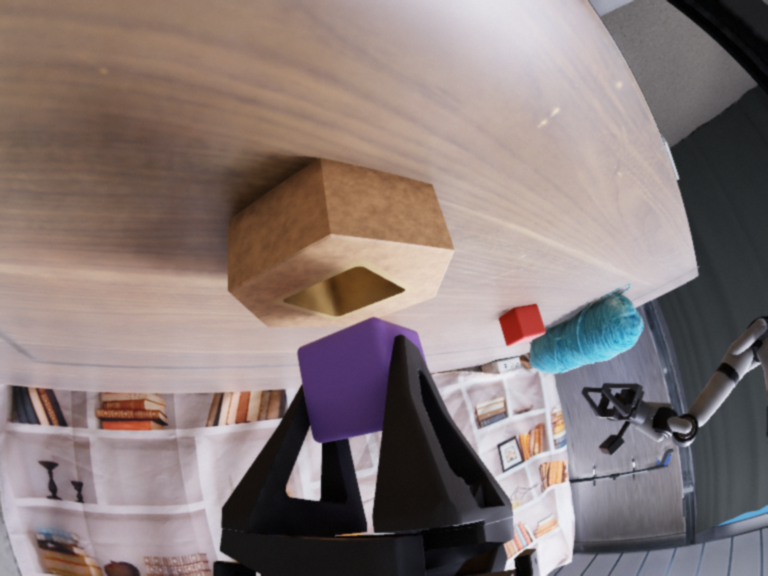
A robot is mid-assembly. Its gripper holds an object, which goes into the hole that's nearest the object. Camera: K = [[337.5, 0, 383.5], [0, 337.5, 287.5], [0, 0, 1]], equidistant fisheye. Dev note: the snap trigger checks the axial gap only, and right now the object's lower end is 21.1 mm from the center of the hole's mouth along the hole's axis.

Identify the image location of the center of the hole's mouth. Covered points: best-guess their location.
(346, 295)
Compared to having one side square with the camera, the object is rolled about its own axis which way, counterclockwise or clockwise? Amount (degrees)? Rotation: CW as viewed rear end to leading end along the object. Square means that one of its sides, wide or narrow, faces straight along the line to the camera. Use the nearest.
Counterclockwise, 30.0°
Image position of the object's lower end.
(358, 338)
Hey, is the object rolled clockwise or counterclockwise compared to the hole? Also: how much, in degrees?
Clockwise, 0.4°
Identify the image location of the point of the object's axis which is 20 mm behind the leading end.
(368, 381)
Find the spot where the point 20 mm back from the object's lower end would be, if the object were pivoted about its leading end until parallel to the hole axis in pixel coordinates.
(367, 382)
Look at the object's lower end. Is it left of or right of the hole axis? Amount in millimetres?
Right, 2.3 mm
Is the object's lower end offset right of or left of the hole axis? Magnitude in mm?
Right, 2.3 mm
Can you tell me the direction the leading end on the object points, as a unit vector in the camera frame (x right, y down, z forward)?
[-0.23, -0.89, 0.39]
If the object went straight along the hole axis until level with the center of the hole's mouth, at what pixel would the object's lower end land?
(351, 294)
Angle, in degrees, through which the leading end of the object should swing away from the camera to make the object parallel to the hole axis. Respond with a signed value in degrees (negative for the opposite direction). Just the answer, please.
-2.1
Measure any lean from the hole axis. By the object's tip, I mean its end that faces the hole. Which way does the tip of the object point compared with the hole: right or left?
Left
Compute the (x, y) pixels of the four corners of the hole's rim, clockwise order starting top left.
(279, 301), (359, 264), (407, 290), (337, 317)
